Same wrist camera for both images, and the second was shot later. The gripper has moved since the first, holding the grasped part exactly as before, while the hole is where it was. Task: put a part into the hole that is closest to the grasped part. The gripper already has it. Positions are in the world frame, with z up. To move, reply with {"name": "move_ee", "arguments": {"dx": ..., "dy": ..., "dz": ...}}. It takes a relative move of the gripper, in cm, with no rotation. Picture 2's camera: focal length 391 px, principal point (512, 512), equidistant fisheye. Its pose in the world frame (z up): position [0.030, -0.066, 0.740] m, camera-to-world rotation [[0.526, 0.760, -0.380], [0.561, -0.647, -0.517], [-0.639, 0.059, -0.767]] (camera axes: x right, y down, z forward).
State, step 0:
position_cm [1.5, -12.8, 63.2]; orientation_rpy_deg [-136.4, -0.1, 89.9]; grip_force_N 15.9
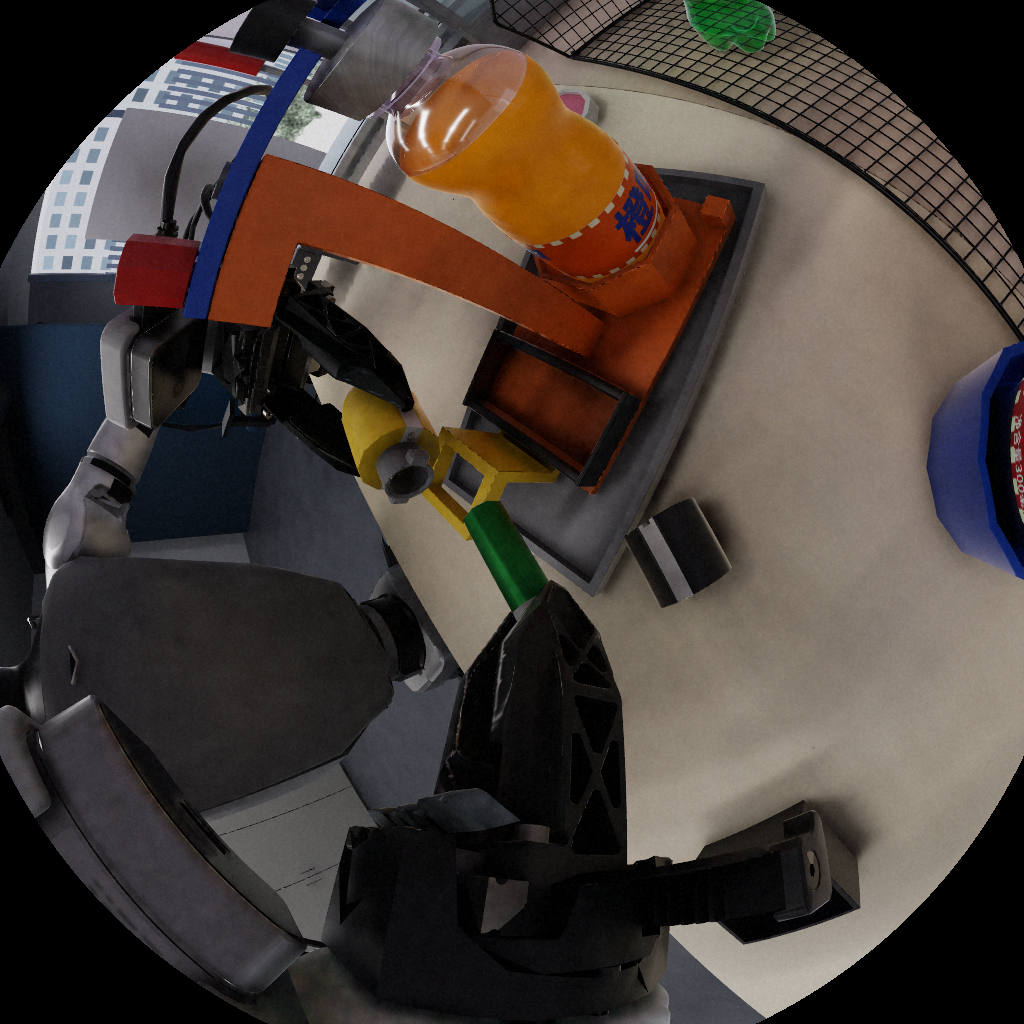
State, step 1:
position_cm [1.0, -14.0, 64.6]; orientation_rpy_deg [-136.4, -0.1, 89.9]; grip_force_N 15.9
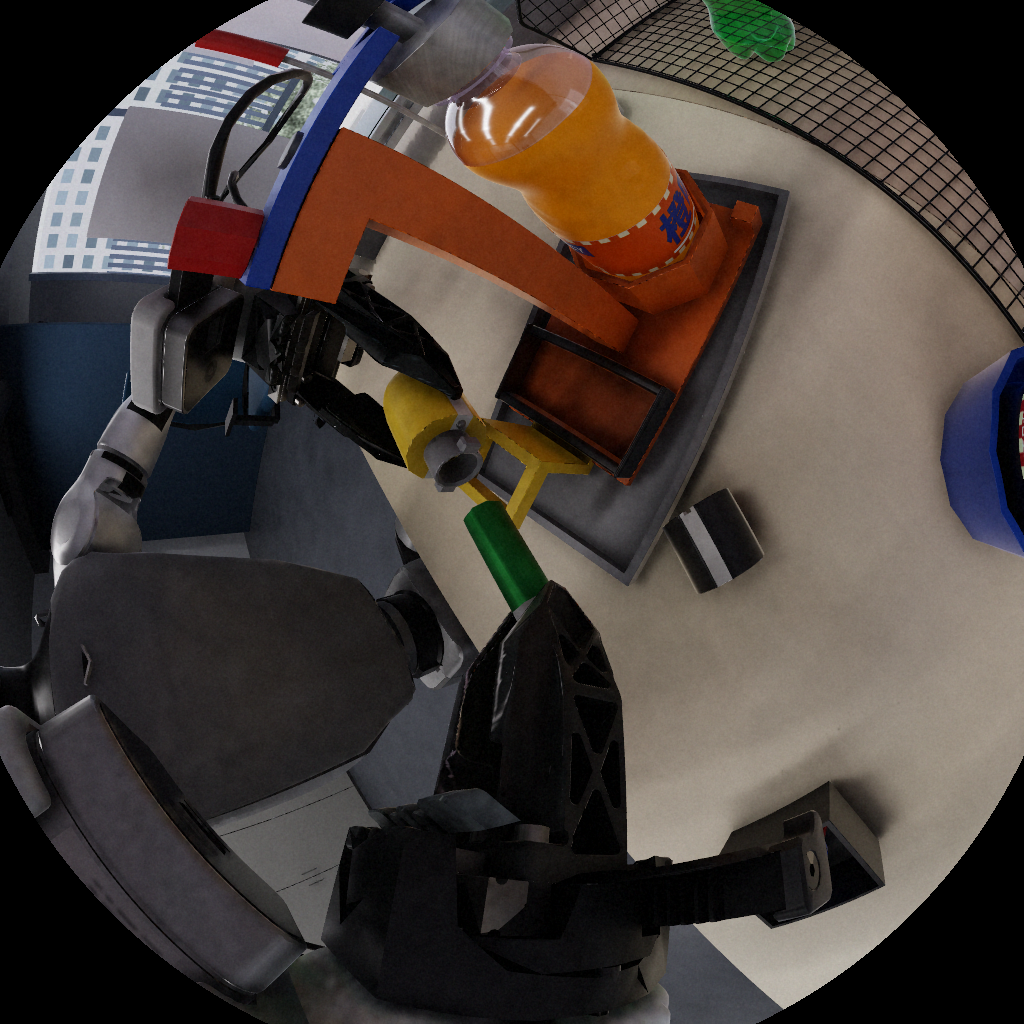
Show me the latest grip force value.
15.9 N
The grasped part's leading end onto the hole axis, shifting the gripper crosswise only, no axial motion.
{"name": "move_ee", "arguments": {"dx": 0.0, "dy": -0.2, "dz": -0.3}}
